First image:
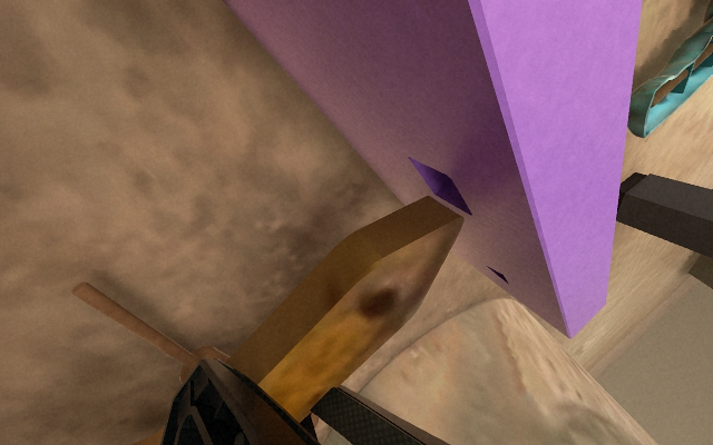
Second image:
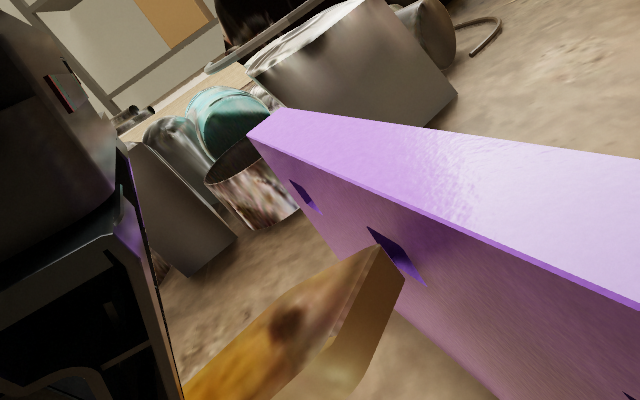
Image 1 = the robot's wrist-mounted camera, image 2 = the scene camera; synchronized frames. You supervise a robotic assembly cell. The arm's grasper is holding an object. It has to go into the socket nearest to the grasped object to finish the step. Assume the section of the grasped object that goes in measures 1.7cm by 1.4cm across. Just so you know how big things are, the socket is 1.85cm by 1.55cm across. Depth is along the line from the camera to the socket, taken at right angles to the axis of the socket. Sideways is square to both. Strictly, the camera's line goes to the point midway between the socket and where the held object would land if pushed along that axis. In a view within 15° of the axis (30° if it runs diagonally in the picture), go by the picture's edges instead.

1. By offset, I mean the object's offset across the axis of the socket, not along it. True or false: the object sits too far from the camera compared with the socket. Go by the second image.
False
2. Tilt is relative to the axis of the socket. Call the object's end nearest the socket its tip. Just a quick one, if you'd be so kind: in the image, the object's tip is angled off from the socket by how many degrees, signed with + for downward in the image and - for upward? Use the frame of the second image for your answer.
-2°
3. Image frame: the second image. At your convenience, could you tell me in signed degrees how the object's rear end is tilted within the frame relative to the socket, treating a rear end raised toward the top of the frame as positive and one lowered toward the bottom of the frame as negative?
-2°
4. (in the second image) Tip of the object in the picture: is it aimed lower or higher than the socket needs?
higher
